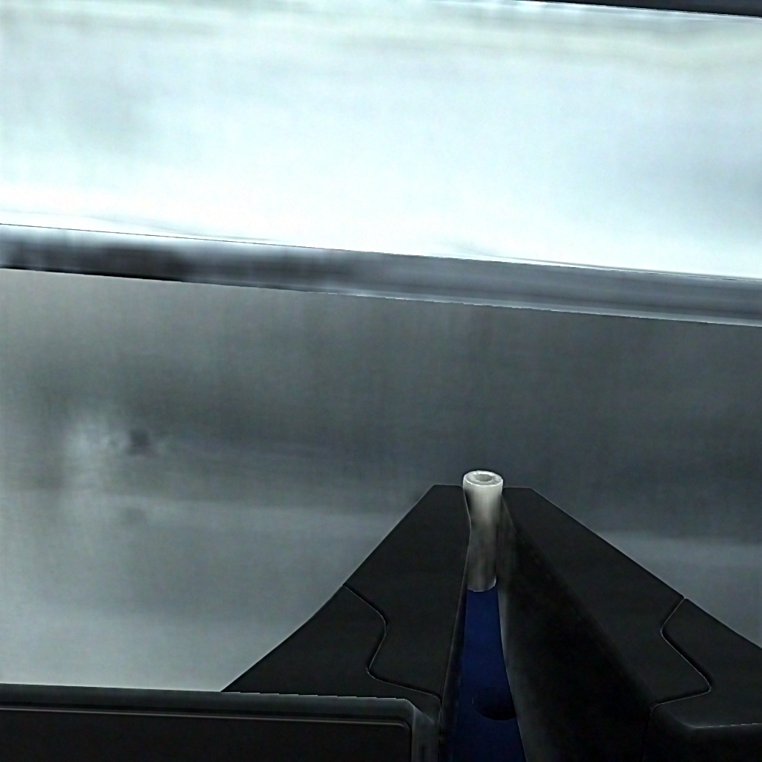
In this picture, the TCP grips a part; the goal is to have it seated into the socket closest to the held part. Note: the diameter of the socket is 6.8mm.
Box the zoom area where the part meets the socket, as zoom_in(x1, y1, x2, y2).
zoom_in(290, 352, 700, 762)
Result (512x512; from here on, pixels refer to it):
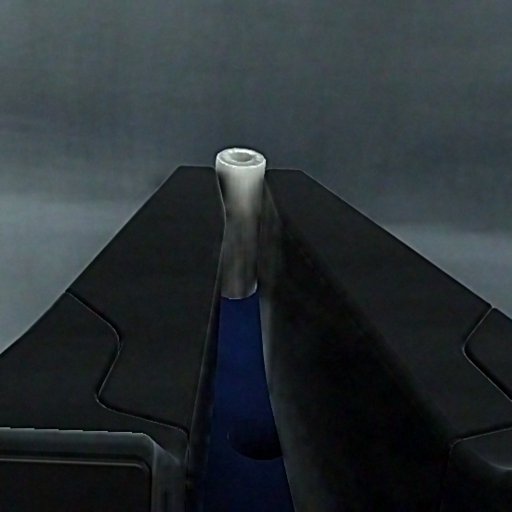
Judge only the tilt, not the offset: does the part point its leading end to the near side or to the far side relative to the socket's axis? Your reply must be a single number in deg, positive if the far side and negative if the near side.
1
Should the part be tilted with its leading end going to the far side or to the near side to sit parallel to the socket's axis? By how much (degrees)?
Near side, 1°
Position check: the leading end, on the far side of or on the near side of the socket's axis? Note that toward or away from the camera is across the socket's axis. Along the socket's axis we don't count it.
Far side
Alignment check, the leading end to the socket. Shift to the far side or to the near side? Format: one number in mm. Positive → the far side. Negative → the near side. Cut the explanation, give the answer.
-2
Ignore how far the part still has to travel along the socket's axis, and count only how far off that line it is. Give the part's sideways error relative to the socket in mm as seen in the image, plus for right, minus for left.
-4 mm
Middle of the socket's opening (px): [258, 438]
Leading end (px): [232, 287]
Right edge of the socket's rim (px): [291, 442]
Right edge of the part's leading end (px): [256, 289]
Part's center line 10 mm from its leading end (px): [238, 201]
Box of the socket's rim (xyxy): [226, 418, 290, 459]
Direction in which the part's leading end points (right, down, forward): [-0.02, 0.95, 0.31]
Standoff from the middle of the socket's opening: 17 mm
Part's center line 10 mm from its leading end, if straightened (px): [237, 201]
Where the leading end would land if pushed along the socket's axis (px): [225, 419]
